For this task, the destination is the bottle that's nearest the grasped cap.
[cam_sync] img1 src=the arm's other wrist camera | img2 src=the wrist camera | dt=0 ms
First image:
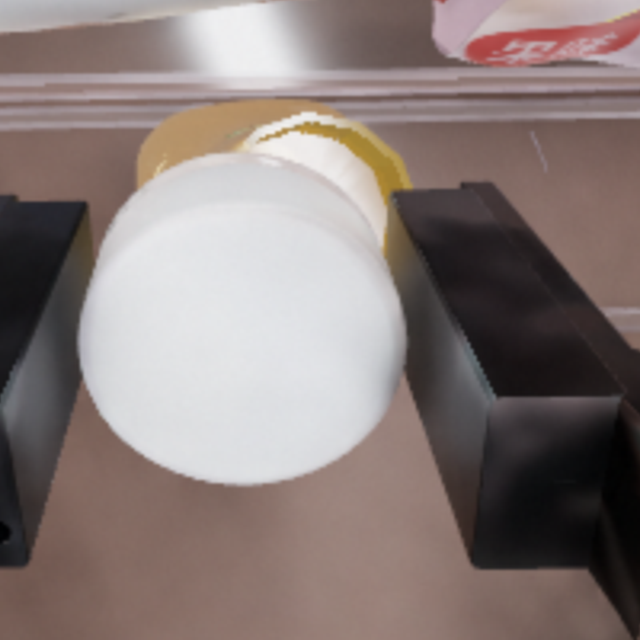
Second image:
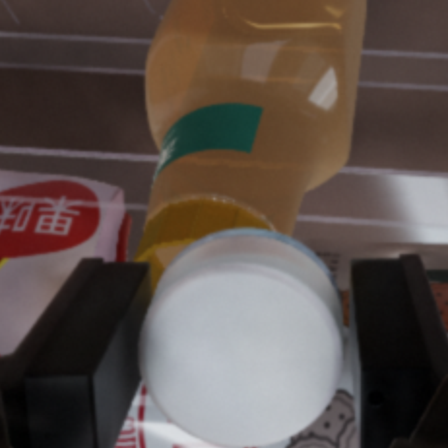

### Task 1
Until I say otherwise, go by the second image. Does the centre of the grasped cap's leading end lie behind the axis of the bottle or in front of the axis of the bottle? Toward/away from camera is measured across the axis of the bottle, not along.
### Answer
In front

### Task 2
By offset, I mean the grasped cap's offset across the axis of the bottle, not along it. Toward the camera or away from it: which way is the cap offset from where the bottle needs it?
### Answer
Toward

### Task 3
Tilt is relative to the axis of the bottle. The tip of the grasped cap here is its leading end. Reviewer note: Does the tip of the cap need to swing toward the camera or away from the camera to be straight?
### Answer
The tip needs to swing 24.8° toward the camera.

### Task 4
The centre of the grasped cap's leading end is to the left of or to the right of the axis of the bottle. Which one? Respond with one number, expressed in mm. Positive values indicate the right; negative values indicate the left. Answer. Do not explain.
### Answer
11.1

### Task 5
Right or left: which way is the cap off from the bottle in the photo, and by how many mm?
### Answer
Right, 11.1 mm

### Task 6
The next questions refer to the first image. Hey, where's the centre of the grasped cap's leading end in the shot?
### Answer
(239, 287)

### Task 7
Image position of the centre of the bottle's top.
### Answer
(315, 218)

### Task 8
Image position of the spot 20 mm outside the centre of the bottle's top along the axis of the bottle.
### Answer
(347, 215)

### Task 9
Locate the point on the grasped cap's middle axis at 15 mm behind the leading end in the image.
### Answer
(241, 348)

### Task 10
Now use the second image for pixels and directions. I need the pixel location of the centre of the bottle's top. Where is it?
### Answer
(201, 289)

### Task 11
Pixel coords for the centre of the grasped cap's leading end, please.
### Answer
(248, 316)

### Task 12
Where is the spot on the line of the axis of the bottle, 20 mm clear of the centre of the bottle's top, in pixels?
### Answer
(180, 365)

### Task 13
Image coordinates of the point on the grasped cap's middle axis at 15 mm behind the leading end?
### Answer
(241, 354)

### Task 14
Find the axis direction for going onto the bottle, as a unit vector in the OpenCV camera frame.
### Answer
[0.09, -0.60, 0.79]

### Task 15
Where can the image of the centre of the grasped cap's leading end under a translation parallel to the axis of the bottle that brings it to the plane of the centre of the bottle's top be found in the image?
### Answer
(258, 266)

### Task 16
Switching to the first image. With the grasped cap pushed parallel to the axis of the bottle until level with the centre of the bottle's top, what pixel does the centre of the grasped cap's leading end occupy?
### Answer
(230, 280)
